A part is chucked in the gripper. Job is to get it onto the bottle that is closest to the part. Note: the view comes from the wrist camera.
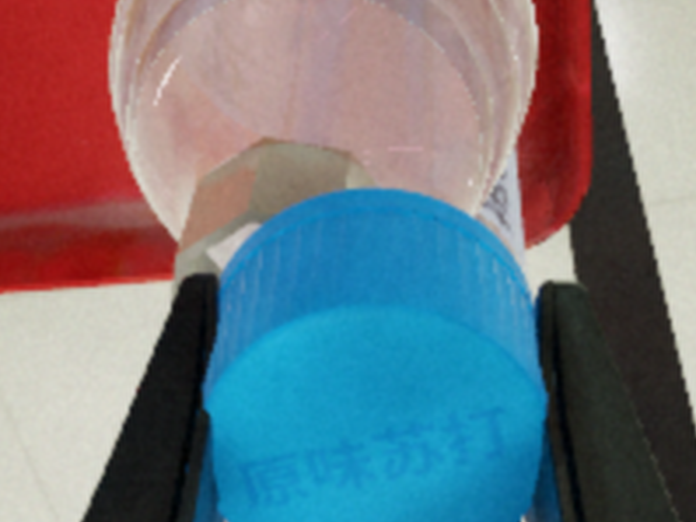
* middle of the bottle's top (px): (281, 311)
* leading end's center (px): (372, 335)
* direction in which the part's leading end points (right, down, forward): [-0.02, -0.57, 0.82]
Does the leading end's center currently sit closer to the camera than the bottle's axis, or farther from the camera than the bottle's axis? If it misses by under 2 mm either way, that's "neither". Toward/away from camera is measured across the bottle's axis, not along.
closer
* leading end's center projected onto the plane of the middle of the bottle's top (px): (378, 252)
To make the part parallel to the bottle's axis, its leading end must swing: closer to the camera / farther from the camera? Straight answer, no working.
closer
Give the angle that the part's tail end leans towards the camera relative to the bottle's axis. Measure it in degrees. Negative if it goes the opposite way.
4
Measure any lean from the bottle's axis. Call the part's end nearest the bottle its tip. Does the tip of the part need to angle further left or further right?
Further right
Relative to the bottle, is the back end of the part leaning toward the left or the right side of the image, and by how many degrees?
Toward the right side, 3 degrees
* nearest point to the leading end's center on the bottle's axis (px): (266, 396)
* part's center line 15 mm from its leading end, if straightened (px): (365, 436)
